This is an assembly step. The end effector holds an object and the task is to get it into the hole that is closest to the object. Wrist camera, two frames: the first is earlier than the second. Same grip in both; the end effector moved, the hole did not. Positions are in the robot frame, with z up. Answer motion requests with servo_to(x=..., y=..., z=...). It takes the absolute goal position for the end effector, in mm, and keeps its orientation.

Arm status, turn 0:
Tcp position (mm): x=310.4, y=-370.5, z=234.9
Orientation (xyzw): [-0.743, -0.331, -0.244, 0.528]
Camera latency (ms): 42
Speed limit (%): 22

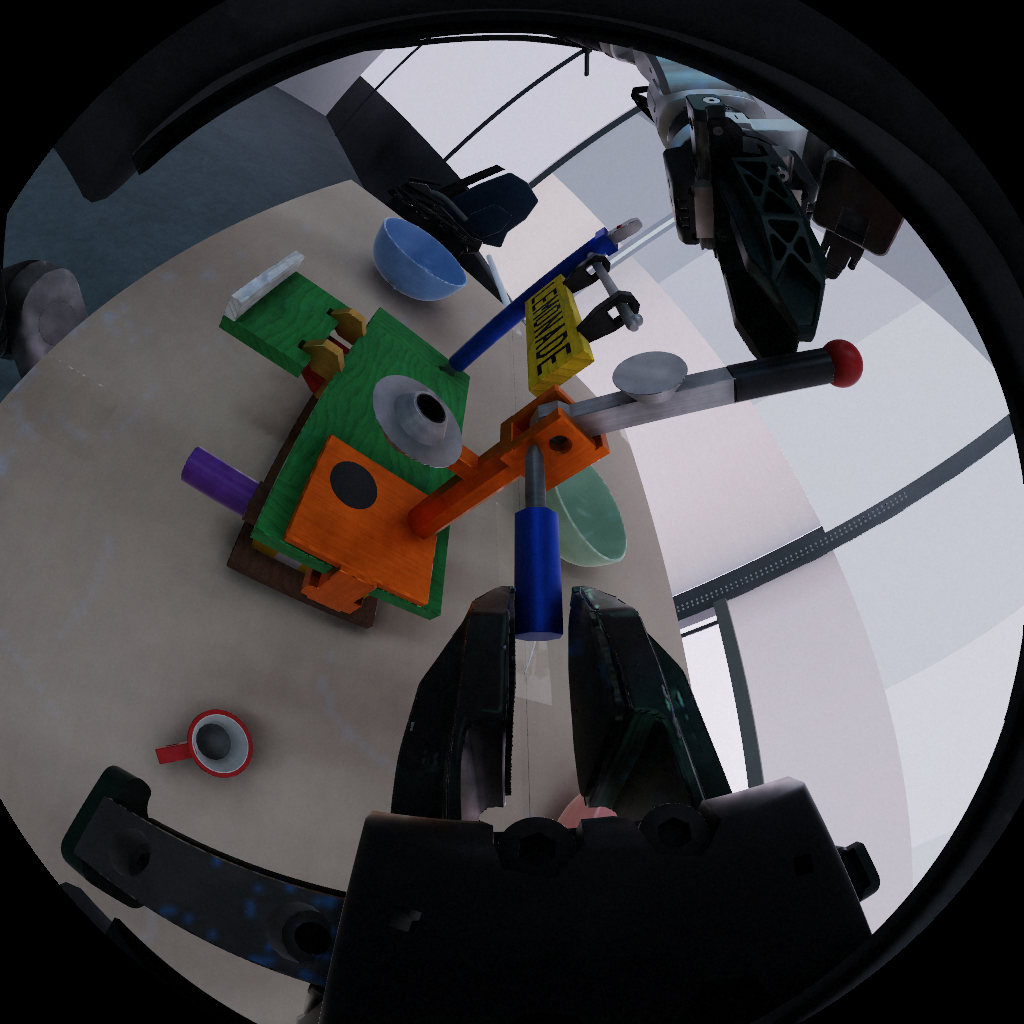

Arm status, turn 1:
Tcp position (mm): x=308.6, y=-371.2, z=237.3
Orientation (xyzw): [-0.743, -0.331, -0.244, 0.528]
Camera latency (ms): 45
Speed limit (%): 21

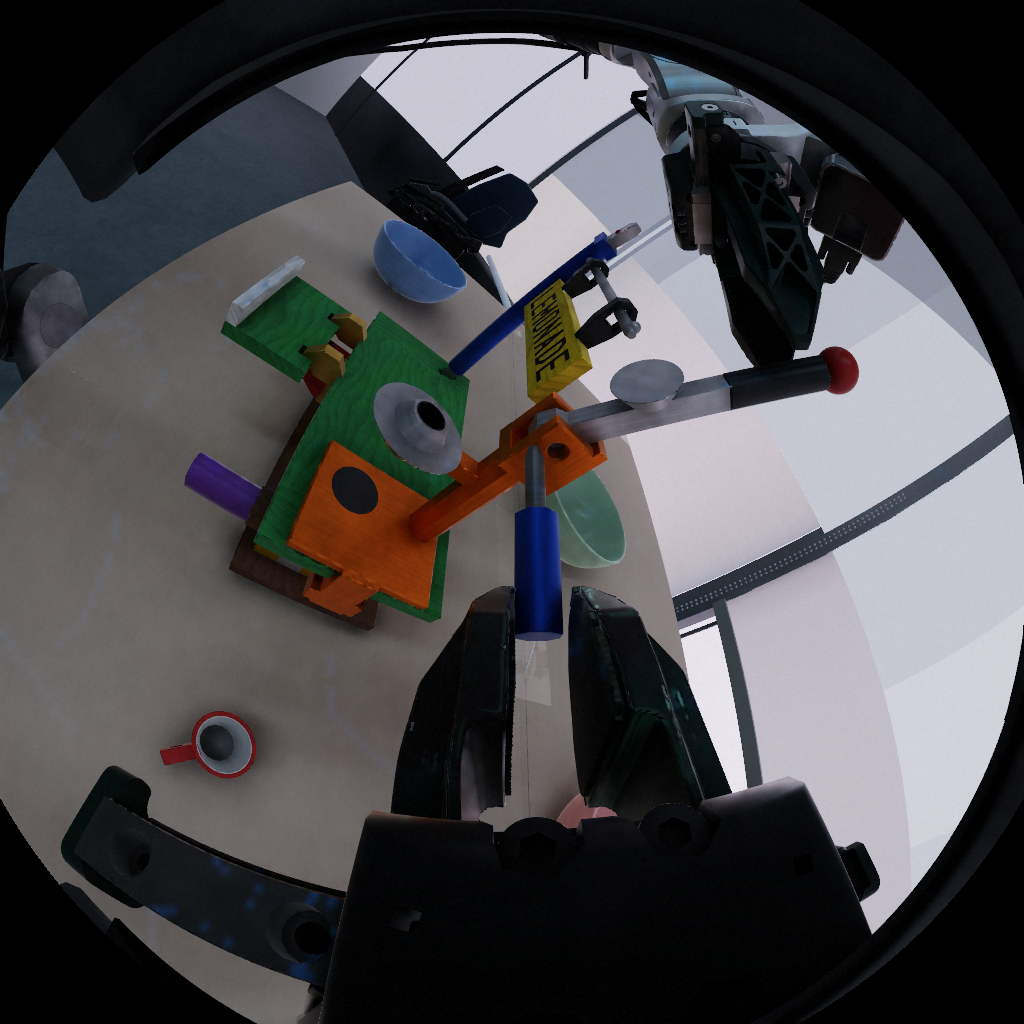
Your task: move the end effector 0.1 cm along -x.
servo_to(x=307.6, y=-371.2, z=237.3)
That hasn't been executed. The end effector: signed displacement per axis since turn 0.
x=-1.8, y=-0.7, z=2.4
